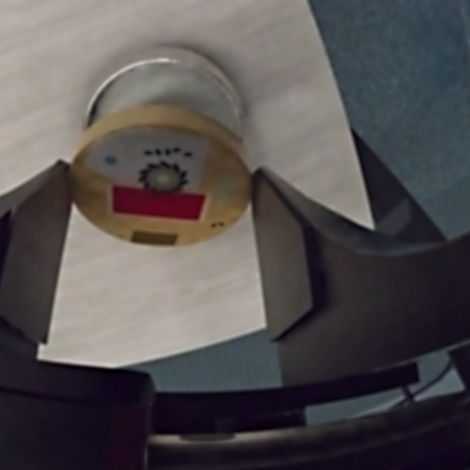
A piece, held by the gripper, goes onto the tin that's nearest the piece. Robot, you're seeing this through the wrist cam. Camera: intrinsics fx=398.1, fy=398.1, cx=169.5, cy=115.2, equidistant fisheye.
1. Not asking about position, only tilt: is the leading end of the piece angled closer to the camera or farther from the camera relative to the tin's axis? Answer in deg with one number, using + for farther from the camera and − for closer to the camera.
-14
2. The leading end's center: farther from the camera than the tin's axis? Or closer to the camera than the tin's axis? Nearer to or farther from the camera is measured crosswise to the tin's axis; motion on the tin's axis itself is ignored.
Farther
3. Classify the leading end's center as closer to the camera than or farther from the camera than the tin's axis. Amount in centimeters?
Farther, 0.98 cm
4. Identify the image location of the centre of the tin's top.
[162, 136]
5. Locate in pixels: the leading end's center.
[160, 178]
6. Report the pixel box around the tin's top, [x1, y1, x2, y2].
[82, 57, 243, 203]
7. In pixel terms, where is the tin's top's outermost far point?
[160, 203]
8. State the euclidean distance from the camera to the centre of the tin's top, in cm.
16.3 cm
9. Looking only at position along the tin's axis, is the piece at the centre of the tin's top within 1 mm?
No
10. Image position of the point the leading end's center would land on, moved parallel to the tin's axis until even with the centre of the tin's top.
[161, 157]
